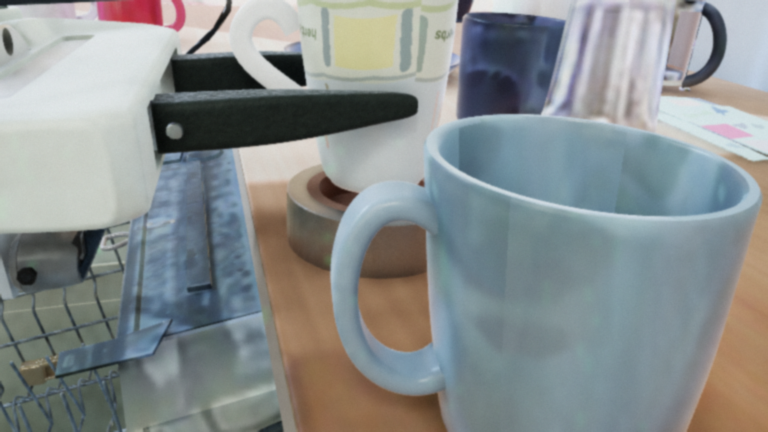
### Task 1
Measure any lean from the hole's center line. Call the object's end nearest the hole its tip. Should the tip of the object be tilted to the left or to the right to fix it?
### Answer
The tip should be tilted to the left.
